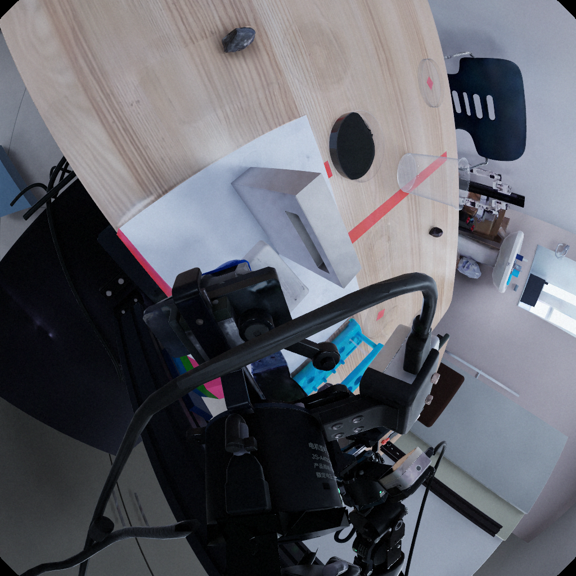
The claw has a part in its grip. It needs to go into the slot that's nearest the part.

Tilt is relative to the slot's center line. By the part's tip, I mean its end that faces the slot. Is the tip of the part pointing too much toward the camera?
Yes
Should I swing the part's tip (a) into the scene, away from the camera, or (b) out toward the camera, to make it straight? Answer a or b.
a
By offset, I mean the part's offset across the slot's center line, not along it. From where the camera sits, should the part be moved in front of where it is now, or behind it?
in front
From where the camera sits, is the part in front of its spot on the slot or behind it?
behind
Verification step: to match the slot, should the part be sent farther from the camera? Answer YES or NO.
NO
